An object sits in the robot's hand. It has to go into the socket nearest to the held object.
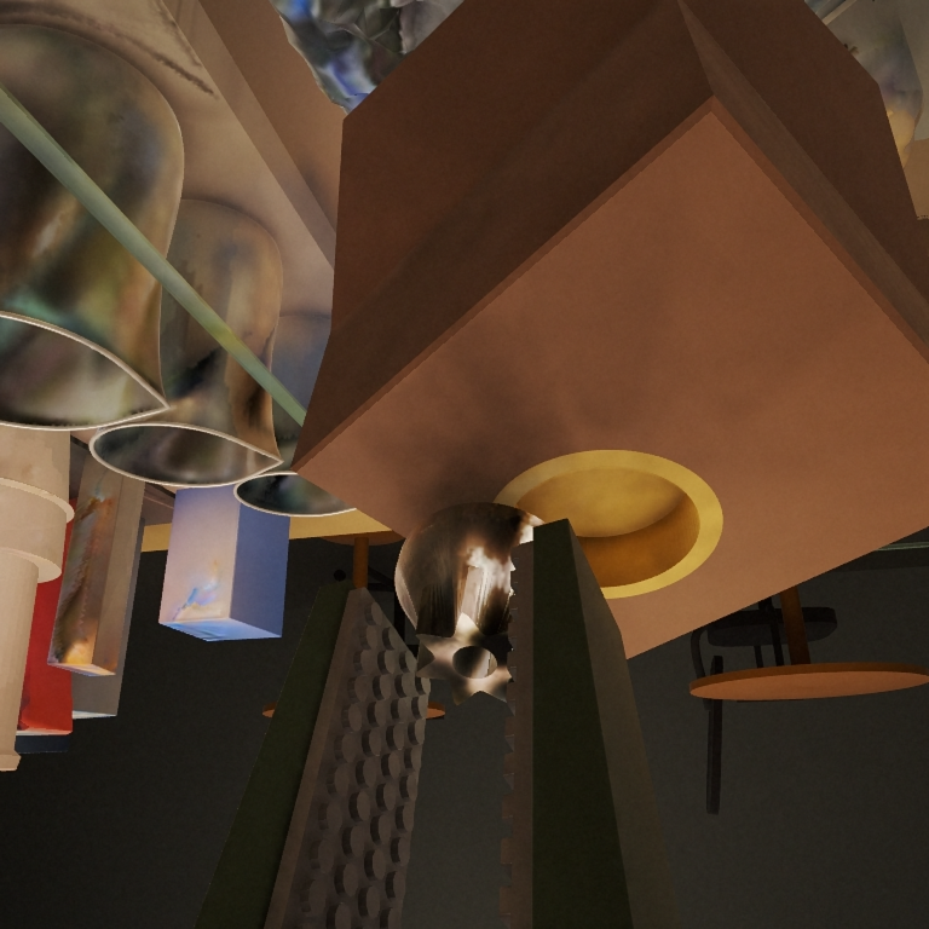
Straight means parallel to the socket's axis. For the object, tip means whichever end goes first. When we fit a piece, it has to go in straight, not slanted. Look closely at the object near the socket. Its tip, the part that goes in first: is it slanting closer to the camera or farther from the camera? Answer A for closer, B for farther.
B
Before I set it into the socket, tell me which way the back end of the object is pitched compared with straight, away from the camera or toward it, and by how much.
Toward the camera by 15°
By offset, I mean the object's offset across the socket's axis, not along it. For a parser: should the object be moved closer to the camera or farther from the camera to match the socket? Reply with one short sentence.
It should be moved closer to the camera.
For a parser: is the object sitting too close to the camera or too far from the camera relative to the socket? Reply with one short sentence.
It is too far from the camera.
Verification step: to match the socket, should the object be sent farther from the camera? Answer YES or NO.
NO
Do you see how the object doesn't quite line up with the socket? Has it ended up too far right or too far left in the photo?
It's ended up too far left.
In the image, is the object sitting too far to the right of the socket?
No
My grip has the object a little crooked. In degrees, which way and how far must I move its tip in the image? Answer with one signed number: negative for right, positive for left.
2°
